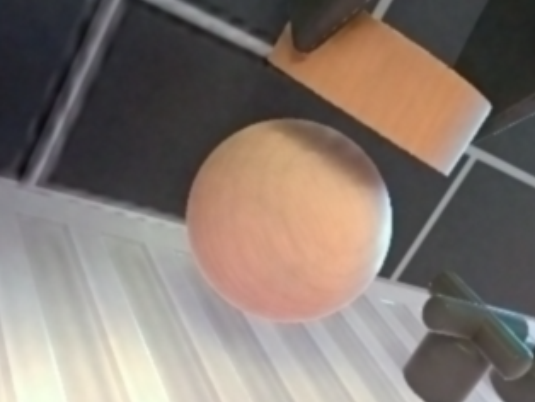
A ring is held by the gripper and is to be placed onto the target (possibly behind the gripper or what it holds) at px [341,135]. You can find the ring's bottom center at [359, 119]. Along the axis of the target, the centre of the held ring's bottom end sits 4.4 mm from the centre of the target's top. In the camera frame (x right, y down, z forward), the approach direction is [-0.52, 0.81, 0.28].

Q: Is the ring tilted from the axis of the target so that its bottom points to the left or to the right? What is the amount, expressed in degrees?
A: 1.1 degrees left
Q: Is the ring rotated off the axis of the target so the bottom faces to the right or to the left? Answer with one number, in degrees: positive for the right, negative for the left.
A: -1.1
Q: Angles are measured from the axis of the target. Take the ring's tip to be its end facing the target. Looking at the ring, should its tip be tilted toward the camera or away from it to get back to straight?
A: away
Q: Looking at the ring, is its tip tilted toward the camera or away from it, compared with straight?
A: toward
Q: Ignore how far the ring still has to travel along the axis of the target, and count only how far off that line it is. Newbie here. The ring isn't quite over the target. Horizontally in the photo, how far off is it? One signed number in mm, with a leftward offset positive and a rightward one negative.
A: -1 mm
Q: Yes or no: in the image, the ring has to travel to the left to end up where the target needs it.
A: Yes
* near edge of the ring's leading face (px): [359, 120]
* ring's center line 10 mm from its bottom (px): [386, 74]
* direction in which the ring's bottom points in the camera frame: [-0.54, 0.83, 0.15]
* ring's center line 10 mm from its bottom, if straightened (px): [385, 74]
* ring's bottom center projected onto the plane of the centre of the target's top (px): [347, 138]
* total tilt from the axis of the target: 7.9 degrees
